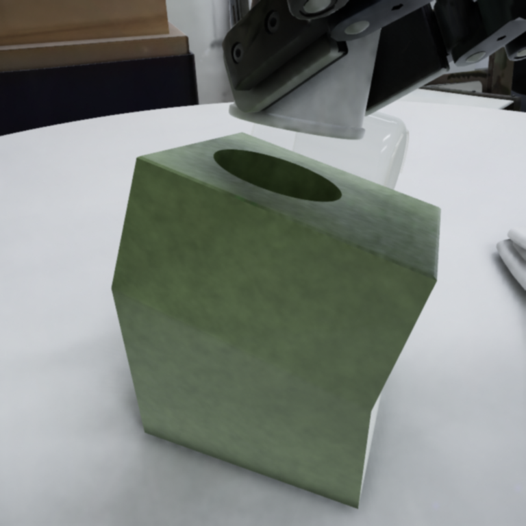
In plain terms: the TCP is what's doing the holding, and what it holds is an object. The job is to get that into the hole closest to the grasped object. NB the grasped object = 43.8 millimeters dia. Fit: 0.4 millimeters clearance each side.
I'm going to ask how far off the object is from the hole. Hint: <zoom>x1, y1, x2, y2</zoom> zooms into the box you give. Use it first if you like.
<zoom>170, 50, 390, 270</zoom>
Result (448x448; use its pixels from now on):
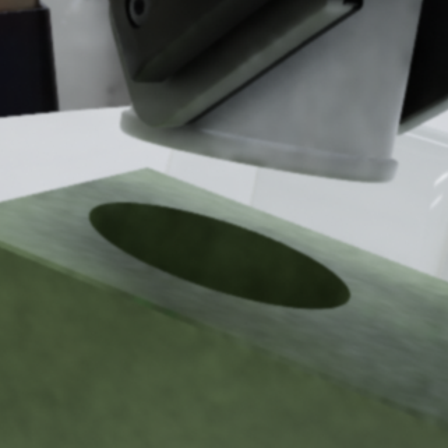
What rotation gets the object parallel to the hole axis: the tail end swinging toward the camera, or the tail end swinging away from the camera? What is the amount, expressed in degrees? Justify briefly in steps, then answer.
If it were straight, the object would be seen about 81° from end-on
It's seen about 86° from end-on
Its tail end leans 86 - 81 = 5° away from the camera, so its leading end points toward the camera
=> toward, 5 degrees
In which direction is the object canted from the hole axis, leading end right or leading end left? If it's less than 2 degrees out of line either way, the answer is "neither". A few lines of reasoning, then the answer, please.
Leading end at [255, 158]
10 mm back along its center line: [269, 93]
If it were straight, that would be at [275, 95]
The difference has a component of 7.0 px left
At about 6.49 px/mm, that's 7.0 / 6.49 = 1.1 mm
Its tail end leans asin(1.1 / 10) = 6° that way, so its leading end points right
=> right
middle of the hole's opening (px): [221, 252]
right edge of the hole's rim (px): [350, 293]
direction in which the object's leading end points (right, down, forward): [-0.19, 0.92, 0.33]
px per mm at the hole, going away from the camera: 1.5
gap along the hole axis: 15.9 mm
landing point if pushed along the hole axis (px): [225, 253]
